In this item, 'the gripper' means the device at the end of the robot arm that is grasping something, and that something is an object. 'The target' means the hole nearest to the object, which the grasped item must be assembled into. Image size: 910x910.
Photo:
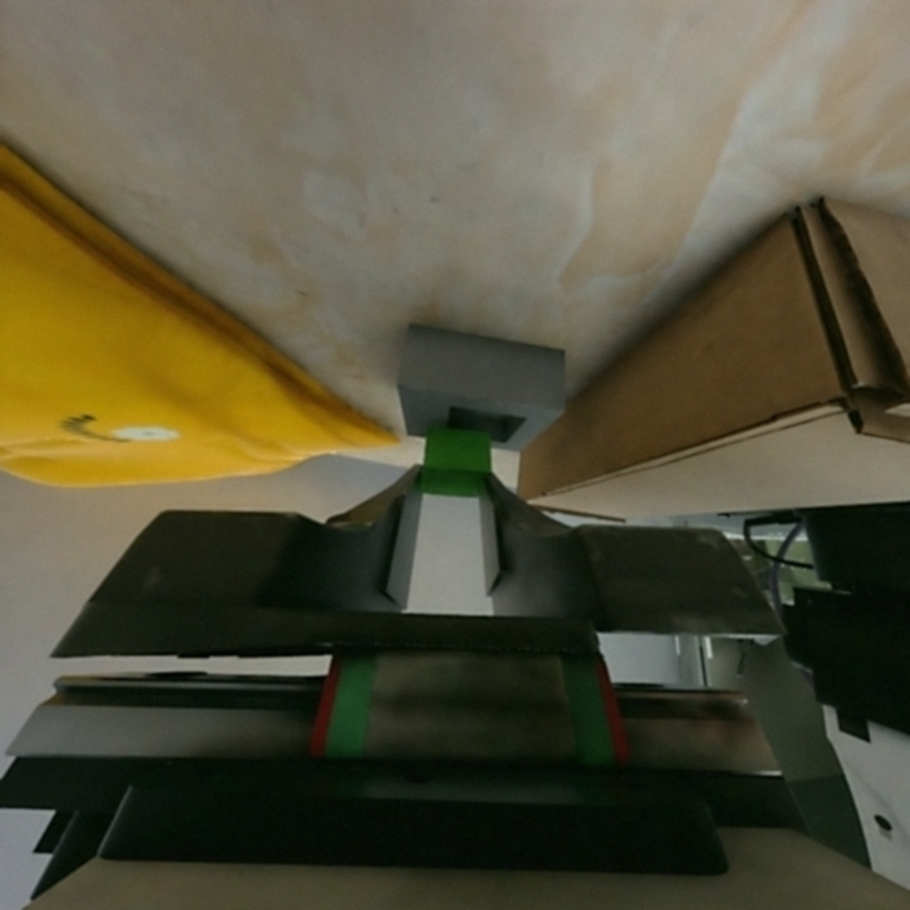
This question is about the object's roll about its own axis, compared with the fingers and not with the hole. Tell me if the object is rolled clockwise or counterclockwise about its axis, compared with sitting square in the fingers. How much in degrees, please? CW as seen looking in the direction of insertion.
9° clockwise
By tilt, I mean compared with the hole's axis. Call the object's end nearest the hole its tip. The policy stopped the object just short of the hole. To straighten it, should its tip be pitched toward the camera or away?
Its tip should be pitched toward the camera.
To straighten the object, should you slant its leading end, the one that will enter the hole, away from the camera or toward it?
toward
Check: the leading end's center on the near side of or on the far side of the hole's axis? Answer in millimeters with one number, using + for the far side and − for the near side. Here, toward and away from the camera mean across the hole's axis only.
16
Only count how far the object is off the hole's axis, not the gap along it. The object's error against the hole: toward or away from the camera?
Away
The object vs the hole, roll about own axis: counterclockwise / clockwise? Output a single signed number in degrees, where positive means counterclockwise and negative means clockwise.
-2
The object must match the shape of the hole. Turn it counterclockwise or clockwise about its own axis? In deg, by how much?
2° counterclockwise
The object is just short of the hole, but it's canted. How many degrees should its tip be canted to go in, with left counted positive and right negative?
-5°
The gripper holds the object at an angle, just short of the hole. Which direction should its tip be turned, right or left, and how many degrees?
Right, 5 degrees
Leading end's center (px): (454, 446)
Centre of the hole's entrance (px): (481, 427)
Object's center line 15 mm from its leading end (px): (453, 471)
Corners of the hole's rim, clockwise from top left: (449, 405), (527, 418), (505, 443), (444, 434)
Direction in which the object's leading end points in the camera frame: [0.02, -0.86, 0.52]
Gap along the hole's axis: 6 mm
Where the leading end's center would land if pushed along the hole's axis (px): (455, 436)
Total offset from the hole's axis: 21 mm
